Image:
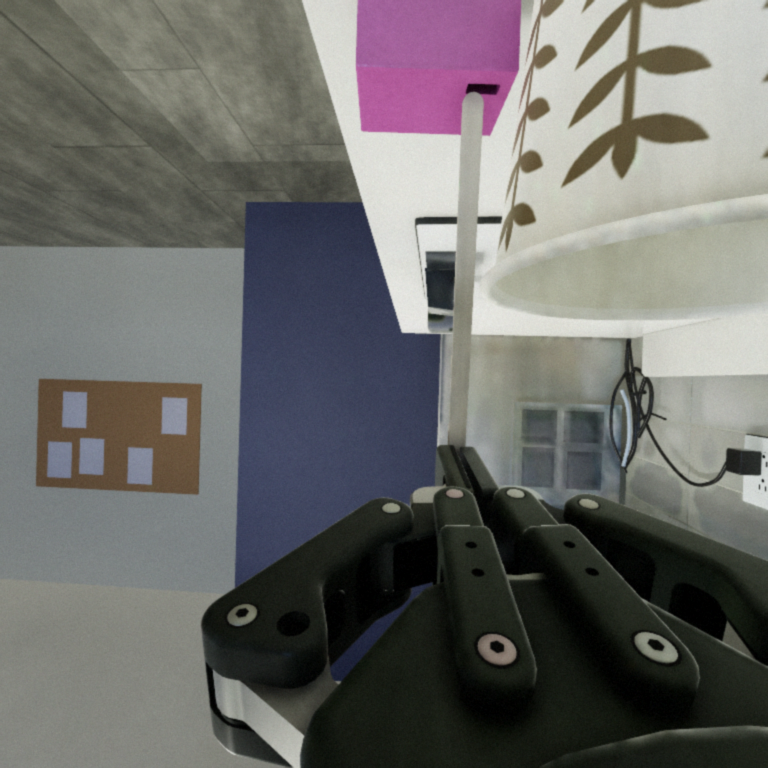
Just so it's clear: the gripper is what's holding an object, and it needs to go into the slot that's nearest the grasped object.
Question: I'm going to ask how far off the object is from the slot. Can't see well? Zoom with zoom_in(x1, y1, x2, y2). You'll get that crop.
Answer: zoom_in(410, 80, 540, 210)
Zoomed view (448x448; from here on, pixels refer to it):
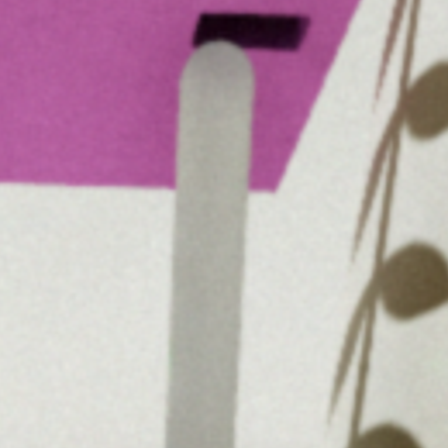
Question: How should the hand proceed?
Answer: Swing the object's rear end 14 degrees toward the viewer, pivoting on its leading end. Move the object 3 mm to the right. Then slide it straight in.
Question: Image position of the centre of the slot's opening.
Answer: (250, 31)
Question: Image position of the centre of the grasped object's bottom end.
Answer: (218, 42)
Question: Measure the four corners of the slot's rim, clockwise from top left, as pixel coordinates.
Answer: (200, 12), (313, 15), (299, 50), (190, 47)
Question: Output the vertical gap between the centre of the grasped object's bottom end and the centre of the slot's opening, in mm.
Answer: 1
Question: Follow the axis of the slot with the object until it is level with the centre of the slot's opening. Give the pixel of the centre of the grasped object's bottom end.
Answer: (219, 28)
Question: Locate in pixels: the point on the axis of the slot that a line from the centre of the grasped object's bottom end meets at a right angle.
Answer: (250, 46)
